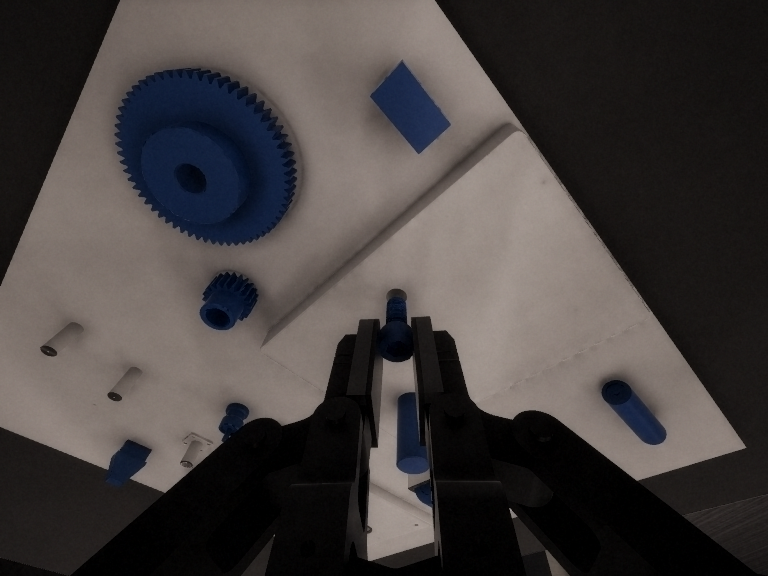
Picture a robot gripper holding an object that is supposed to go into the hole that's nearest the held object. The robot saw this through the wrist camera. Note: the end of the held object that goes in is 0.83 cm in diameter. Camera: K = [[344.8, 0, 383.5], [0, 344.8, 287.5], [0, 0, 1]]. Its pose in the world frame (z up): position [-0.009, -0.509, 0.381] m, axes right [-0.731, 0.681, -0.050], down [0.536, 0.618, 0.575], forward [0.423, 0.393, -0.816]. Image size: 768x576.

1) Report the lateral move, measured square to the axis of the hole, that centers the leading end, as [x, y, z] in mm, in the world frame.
[0.6, 0.5, 0.0]

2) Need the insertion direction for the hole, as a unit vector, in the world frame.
[0.00, 0.00, -1.00]

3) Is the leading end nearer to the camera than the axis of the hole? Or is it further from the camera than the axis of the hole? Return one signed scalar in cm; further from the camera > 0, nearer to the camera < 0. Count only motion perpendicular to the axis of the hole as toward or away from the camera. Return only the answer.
-0.1

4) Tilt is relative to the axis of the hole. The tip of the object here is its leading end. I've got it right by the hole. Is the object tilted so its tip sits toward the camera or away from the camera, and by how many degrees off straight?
Tip away from the camera, 4.5°

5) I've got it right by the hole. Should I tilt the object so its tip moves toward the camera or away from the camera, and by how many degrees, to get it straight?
Tip toward the camera, 4.5°

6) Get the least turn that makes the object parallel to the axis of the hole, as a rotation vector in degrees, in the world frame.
[-3, 4, 0]
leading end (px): (396, 304)
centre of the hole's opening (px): (396, 297)
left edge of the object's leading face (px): (386, 304)
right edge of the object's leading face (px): (406, 304)
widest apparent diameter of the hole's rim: 21 px
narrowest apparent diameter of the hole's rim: 16 px
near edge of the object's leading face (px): (396, 296)
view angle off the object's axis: 33.5°
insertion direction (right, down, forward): [0.05, -0.58, 0.82]
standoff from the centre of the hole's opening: 0.6 cm
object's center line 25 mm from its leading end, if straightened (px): (395, 347)
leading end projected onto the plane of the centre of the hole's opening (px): (396, 295)
